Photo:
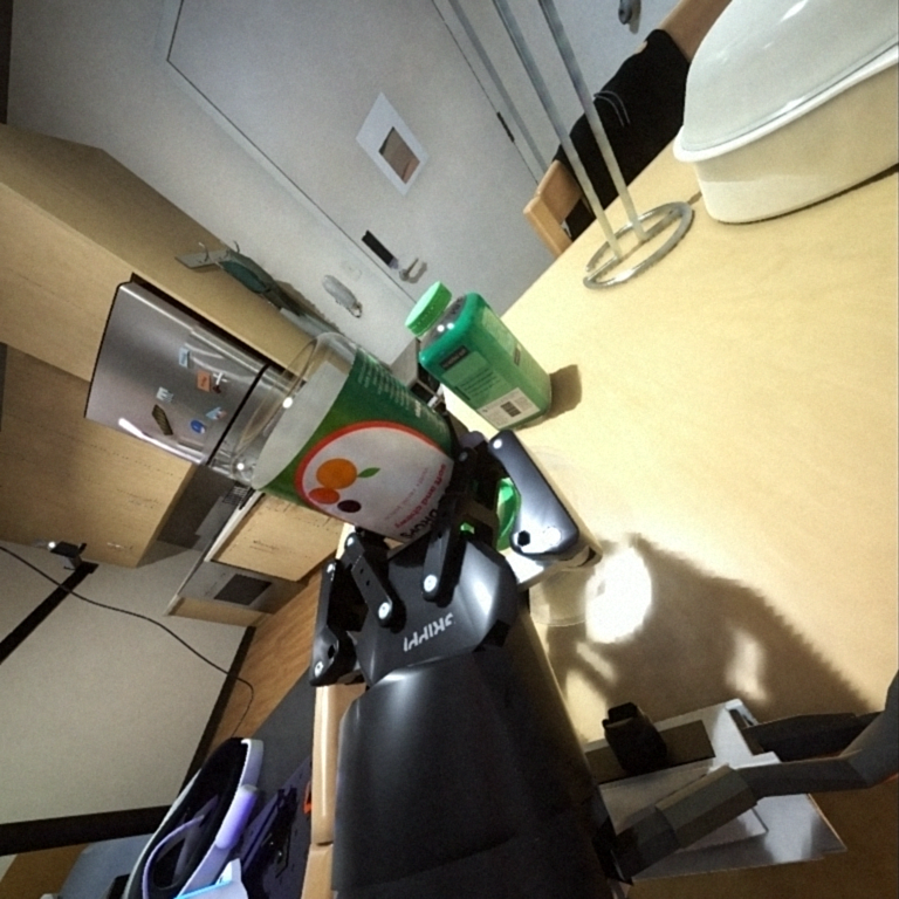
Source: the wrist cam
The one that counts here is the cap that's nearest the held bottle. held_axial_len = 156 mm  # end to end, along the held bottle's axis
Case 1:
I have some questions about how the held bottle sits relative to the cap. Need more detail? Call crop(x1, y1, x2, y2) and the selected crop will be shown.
crop(240, 320, 640, 720)
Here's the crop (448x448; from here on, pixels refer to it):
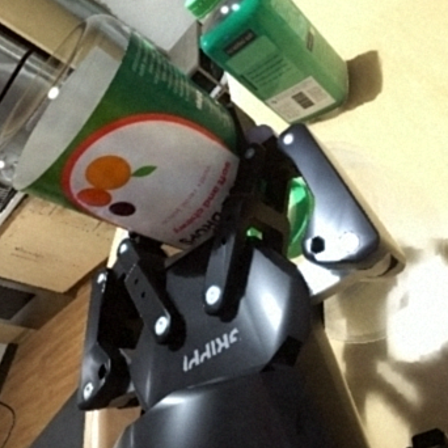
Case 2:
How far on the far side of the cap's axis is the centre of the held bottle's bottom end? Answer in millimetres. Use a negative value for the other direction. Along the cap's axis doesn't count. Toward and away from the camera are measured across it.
-3.8
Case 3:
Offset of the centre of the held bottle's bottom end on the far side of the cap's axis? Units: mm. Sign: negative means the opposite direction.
-3.8
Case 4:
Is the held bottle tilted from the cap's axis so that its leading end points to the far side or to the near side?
far side
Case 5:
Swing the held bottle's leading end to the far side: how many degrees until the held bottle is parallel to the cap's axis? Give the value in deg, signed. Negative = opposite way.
-7.9
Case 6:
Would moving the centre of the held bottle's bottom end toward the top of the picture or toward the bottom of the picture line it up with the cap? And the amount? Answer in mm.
6.1 mm up
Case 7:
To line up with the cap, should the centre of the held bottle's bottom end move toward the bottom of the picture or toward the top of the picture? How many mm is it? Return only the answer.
6.1 mm up
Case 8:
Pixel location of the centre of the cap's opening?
(276, 213)
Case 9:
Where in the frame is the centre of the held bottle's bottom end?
(265, 216)
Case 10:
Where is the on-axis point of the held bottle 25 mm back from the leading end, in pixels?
(243, 203)
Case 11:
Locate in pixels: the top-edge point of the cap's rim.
(294, 180)
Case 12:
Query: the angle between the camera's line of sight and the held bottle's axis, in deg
40.8
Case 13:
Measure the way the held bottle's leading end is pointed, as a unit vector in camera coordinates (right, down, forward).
[0.64, 0.48, 0.61]
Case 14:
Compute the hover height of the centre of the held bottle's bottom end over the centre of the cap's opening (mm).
11.4
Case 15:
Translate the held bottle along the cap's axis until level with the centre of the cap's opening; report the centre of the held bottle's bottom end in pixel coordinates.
(275, 222)
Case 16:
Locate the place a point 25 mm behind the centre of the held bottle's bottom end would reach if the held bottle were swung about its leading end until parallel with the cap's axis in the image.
(240, 201)
